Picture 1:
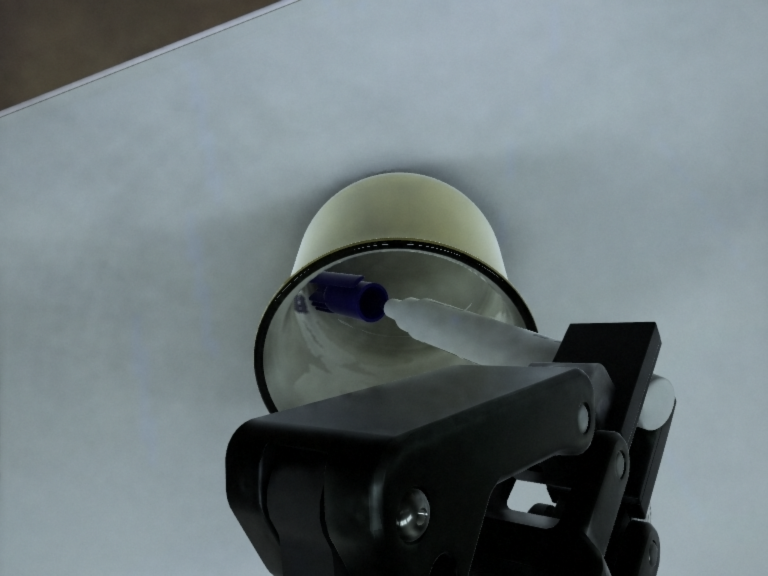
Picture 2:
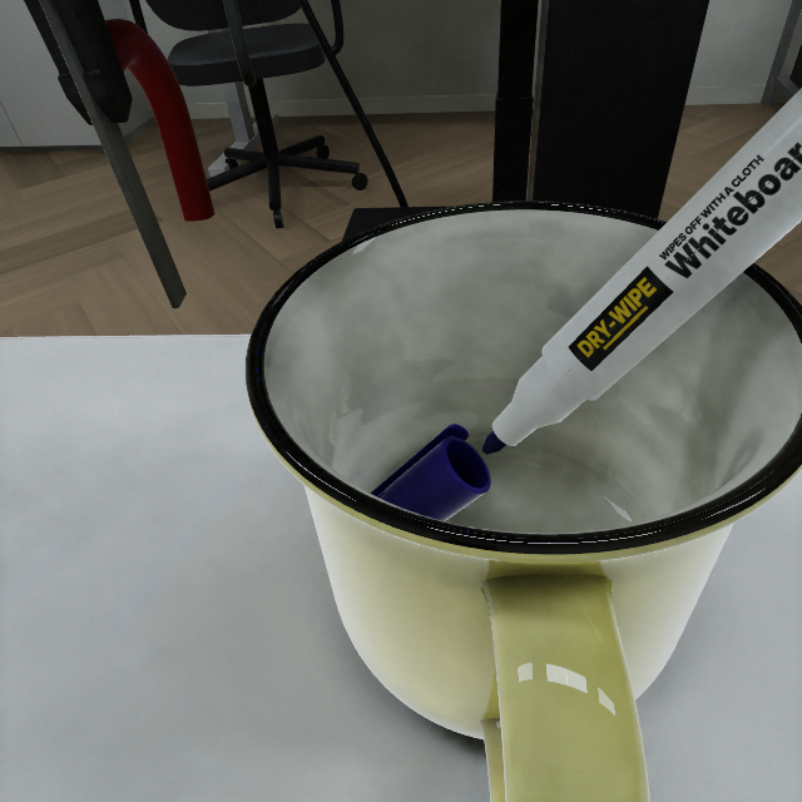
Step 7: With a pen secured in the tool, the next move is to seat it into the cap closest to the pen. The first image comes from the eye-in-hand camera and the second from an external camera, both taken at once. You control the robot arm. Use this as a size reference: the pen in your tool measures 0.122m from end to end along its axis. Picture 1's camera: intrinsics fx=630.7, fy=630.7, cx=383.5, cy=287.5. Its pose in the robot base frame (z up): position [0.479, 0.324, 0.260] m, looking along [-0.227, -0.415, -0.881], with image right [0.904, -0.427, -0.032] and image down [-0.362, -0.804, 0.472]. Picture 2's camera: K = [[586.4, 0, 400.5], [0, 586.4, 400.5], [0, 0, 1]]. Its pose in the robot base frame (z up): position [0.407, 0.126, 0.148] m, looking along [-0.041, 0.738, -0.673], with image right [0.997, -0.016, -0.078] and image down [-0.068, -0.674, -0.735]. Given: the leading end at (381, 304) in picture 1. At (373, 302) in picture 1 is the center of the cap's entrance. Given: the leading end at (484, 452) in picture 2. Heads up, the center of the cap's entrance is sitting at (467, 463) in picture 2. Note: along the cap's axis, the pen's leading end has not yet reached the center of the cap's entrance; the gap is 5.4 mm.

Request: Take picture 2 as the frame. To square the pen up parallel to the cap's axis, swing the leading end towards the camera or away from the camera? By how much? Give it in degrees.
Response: Towards, 5°
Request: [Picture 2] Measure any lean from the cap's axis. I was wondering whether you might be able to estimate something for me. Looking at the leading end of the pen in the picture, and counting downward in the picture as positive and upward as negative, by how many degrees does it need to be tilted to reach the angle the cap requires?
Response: -5°
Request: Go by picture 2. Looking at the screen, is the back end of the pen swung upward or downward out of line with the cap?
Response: upward
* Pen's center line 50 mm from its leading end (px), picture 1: (461, 333)
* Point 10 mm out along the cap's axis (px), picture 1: (388, 305)
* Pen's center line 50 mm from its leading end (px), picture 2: (652, 294)
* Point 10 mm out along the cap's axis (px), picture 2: (497, 440)
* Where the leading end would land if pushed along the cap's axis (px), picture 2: (468, 464)
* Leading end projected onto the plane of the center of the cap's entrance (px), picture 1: (373, 302)
